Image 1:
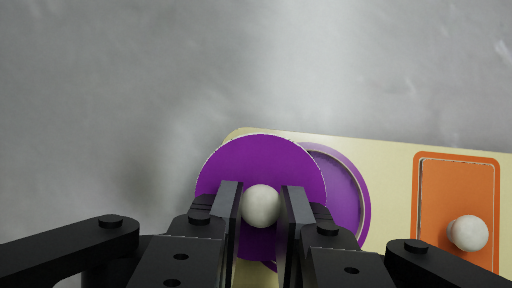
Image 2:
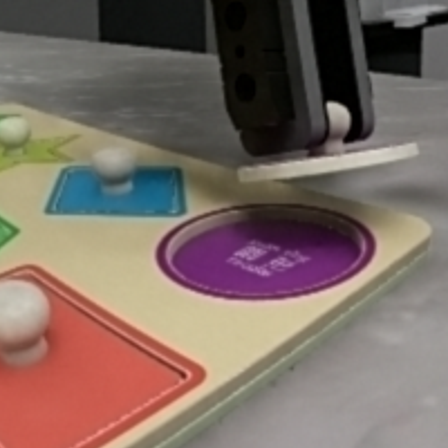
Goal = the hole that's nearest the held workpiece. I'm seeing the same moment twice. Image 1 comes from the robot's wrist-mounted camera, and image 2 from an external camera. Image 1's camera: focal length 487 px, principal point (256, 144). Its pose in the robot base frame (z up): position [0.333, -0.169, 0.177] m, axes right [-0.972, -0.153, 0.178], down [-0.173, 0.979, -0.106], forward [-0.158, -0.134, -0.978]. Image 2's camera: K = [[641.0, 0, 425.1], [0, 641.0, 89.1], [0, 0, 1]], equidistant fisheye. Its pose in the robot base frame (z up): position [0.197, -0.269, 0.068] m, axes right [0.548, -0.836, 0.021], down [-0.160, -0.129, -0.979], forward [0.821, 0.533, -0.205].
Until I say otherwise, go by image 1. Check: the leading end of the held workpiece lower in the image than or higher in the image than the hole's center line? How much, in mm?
5 mm higher
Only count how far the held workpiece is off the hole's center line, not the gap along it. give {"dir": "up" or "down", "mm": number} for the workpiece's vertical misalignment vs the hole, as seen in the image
{"dir": "up", "mm": 5}
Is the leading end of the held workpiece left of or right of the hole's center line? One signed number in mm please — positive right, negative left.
-19
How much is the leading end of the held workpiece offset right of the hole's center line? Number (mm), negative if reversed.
-19
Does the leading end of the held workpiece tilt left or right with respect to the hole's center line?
Right
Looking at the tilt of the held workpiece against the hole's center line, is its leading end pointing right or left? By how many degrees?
10 deg right
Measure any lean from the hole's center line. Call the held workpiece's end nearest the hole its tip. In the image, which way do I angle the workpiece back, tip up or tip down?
Tip down
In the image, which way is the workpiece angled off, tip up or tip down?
Tip up
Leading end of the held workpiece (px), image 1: (260, 196)
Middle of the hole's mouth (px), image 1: (306, 209)
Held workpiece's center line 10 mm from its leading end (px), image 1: (260, 205)
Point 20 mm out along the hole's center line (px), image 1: (324, 211)
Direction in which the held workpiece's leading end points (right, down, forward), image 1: [0.00, -0.16, 0.99]
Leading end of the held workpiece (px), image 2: (329, 168)
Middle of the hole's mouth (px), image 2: (265, 244)
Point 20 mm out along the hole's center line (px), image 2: (259, 158)
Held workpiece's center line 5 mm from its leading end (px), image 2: (325, 147)
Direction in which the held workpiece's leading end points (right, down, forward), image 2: [0.15, 0.99, -0.06]
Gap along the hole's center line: 13 mm
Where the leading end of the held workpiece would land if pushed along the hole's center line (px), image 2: (330, 219)
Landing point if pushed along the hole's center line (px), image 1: (253, 196)
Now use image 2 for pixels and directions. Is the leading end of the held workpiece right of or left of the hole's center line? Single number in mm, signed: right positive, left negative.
+15
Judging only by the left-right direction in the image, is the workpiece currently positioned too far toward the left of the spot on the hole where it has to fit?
No
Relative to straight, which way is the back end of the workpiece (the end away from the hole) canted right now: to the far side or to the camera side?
Far side
